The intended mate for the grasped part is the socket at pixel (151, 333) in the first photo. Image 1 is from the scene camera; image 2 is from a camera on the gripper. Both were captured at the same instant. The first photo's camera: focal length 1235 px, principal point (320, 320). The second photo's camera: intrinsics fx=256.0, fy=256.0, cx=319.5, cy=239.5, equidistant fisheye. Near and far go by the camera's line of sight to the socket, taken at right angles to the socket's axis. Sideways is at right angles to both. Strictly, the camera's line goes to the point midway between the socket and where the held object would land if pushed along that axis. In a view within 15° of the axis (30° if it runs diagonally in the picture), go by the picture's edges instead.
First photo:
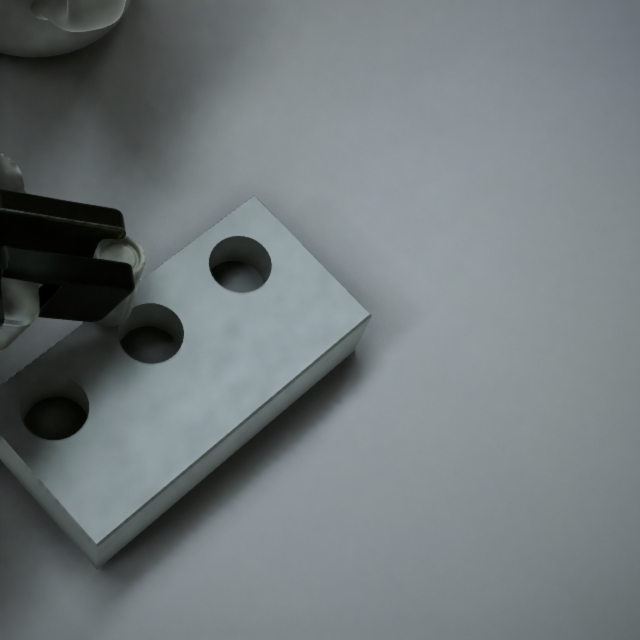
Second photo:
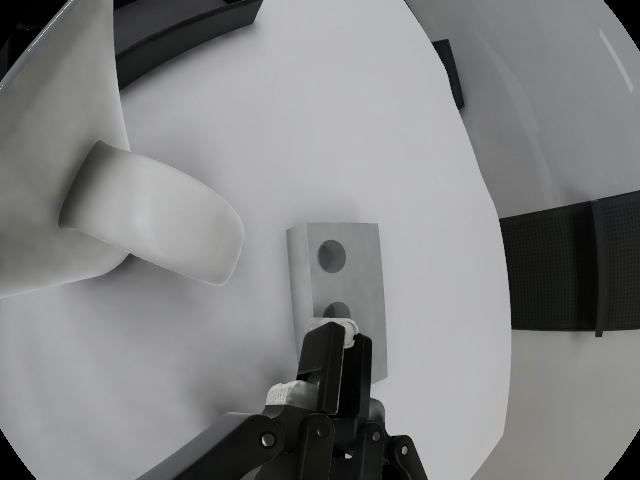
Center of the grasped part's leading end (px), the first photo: (106, 304)
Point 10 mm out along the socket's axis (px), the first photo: (152, 319)
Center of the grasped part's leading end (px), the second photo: (316, 330)
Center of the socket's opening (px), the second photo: (337, 318)
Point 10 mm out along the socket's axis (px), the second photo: (347, 320)
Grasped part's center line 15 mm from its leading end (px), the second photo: (331, 332)
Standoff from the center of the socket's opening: 1.2 mm
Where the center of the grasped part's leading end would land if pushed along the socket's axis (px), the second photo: (315, 330)
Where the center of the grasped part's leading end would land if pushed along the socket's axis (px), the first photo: (106, 306)
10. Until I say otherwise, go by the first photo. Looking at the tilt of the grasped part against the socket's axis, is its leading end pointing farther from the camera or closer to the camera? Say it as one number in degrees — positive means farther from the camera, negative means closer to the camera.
-4
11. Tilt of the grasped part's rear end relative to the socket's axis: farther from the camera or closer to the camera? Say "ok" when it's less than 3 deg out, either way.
Farther
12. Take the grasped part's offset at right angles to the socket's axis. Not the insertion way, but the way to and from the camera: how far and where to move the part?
7.3 mm closer to the camera
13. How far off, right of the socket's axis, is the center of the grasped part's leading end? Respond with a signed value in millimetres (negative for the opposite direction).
-12.9
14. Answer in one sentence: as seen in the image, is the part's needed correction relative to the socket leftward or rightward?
Its needed correction is rightward.
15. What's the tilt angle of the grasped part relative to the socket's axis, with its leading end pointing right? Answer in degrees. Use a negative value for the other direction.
-7
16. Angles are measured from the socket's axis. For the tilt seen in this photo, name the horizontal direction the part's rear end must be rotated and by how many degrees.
Left, 7°
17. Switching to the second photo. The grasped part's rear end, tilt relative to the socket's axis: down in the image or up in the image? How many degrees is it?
8 deg up
